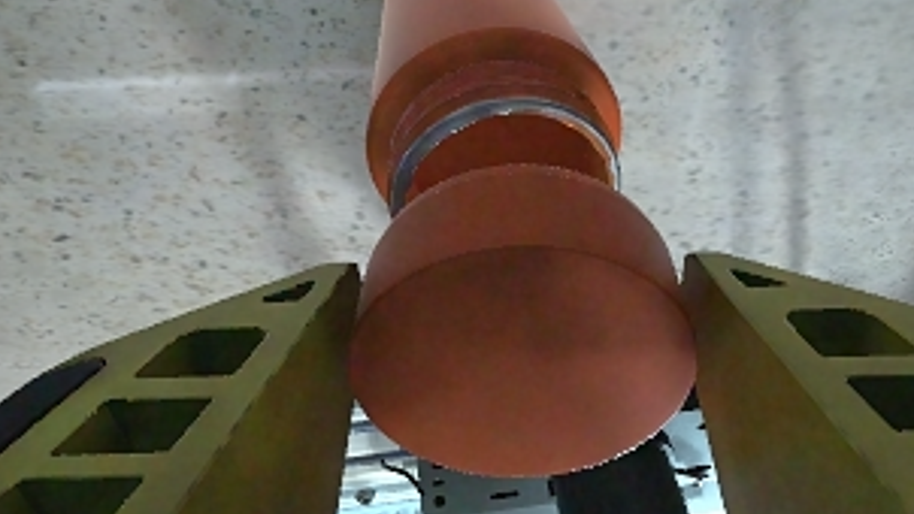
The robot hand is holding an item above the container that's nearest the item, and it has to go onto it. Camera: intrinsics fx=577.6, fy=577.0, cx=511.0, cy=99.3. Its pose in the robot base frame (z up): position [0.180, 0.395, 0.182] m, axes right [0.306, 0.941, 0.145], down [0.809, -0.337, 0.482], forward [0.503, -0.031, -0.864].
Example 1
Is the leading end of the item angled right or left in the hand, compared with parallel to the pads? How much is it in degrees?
1° left

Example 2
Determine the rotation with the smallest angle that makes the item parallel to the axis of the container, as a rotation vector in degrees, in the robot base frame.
[-7, 3, 0]

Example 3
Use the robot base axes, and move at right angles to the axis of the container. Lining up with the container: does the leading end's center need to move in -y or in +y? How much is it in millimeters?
2.9 mm +y

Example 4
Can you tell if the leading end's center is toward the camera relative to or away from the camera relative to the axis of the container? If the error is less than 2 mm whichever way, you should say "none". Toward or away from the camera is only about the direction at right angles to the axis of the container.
away

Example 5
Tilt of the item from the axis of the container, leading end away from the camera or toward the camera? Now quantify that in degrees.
2° away

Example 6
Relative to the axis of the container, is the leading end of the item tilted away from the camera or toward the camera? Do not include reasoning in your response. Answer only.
away

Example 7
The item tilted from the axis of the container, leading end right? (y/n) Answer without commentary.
yes

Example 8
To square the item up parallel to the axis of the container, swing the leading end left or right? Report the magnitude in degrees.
7° left

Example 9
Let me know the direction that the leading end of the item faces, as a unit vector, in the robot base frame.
[0.06, 0.11, -0.99]
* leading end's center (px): (519, 284)
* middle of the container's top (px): (510, 203)
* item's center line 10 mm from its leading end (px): (521, 332)
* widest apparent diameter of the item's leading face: 292 px
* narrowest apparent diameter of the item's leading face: 215 px
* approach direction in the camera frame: [-0.14, -0.48, 0.86]
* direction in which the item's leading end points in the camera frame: [-0.02, -0.47, 0.88]
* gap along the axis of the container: 9.2 mm
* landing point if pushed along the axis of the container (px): (511, 246)
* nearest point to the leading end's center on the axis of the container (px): (518, 238)
